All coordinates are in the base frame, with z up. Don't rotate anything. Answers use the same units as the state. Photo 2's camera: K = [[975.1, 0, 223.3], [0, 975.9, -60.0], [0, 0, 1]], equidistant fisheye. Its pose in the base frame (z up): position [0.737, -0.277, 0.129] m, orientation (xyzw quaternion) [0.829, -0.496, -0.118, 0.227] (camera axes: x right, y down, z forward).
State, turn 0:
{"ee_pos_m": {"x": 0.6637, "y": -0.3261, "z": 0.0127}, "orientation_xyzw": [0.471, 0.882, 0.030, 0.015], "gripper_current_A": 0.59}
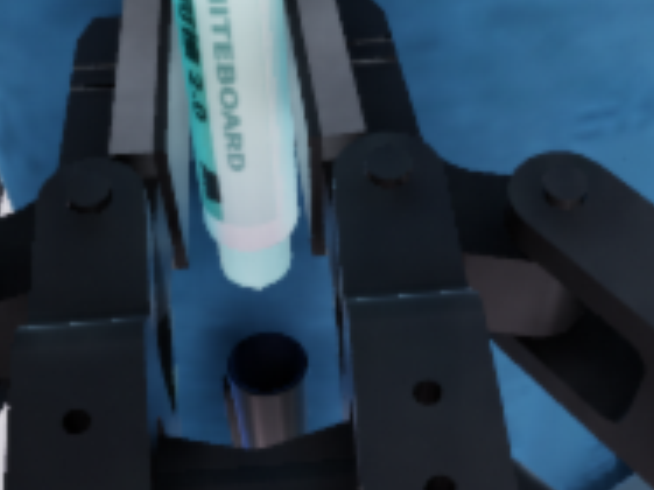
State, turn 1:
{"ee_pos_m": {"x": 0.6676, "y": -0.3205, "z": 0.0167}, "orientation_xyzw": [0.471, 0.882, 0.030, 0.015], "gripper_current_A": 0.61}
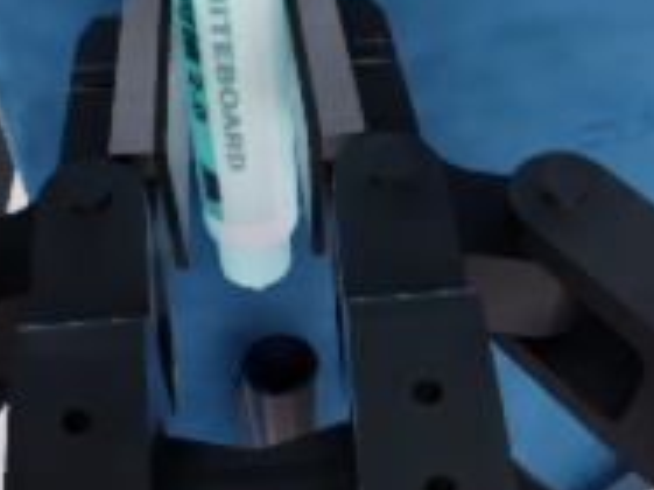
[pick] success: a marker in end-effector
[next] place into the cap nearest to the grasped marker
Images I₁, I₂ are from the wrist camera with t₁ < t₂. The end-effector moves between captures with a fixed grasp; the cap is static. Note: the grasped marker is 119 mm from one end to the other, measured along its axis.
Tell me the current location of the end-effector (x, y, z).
{"x": 0.6676, "y": -0.3205, "z": 0.0167}
